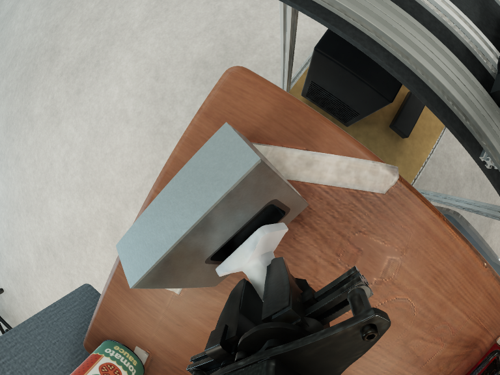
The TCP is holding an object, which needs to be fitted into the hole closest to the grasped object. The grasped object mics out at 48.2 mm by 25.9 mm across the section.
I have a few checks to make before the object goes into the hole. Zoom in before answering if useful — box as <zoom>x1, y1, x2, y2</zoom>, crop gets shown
<zoom>190, 160, 330, 300</zoom>
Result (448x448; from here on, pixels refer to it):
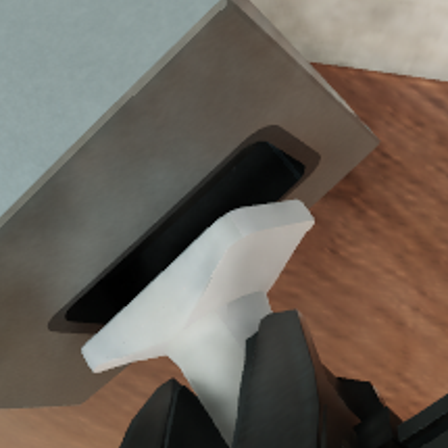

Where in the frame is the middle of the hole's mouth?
(188, 243)

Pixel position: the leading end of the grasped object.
(187, 278)

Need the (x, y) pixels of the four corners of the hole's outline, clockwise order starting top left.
(55, 320), (257, 135), (311, 169), (134, 326)

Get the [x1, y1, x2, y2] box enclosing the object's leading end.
[71, 195, 307, 354]

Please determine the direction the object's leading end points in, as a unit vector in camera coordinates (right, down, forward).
[-0.51, -0.74, 0.44]

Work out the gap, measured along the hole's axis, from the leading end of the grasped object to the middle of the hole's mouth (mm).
5.6 mm

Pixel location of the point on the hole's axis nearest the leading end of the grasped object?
(204, 265)

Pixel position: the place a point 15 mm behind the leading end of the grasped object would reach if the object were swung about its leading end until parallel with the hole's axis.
(231, 341)

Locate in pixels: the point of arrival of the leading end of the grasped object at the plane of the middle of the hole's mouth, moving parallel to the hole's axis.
(171, 255)

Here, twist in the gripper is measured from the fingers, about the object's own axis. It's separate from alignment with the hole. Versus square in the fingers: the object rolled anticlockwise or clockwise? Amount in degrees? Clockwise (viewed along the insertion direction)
anticlockwise, 12 degrees

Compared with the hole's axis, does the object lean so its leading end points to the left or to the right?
right

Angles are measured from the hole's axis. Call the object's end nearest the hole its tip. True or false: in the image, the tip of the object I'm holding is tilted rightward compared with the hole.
True

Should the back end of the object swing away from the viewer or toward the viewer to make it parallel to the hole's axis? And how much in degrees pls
toward, 6 degrees

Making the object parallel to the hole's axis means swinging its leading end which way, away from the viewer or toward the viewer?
away

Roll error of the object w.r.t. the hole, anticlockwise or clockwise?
anticlockwise
